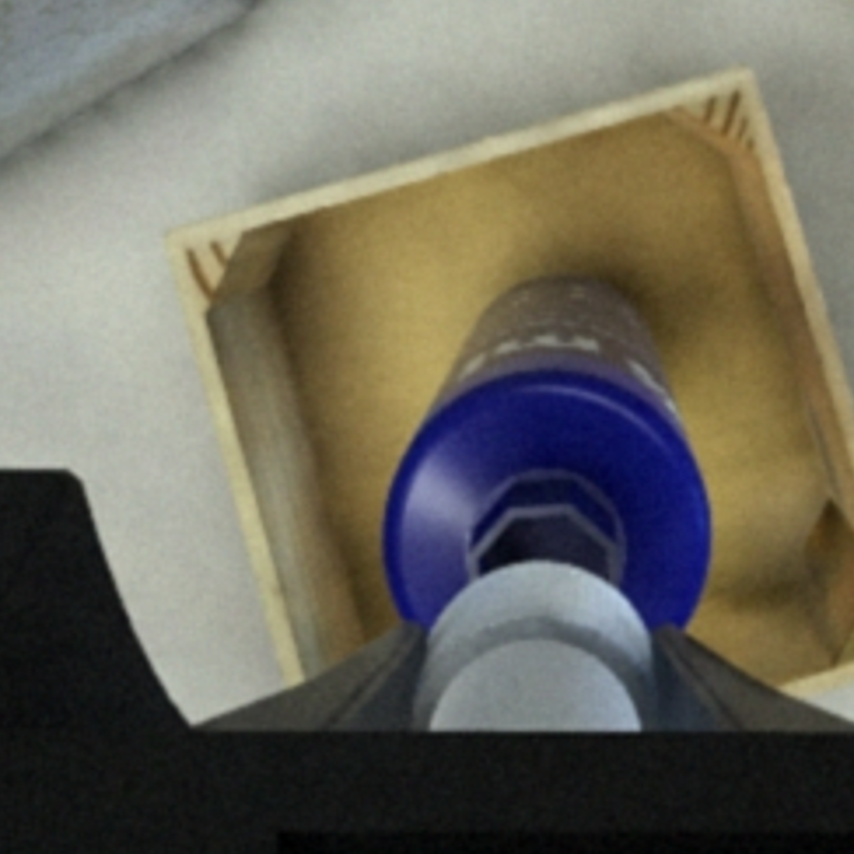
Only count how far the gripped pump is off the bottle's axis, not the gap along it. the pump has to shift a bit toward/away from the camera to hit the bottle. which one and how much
toward, 2.1 mm
